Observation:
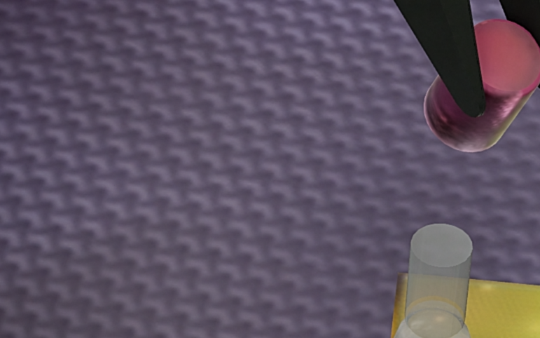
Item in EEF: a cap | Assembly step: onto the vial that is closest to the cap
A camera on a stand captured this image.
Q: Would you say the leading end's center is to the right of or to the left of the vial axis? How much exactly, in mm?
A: Right, 2.0 mm
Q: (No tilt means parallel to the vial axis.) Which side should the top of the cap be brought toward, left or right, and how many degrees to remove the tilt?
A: Left, 16°
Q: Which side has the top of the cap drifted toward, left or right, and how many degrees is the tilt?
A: Right, 16°
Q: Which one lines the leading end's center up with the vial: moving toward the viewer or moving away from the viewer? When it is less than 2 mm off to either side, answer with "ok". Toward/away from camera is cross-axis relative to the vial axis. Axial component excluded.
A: ok
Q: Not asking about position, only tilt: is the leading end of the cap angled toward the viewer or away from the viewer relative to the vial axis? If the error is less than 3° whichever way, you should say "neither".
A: Away
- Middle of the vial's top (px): (441, 245)
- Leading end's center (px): (464, 113)
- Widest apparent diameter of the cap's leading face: 87 px
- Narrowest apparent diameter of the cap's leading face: 72 px
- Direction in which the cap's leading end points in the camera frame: [-0.31, 0.41, 0.86]
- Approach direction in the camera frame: [-0.07, 0.70, 0.71]
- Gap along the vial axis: 35.9 mm
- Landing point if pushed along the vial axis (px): (451, 244)
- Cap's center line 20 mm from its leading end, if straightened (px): (472, 35)
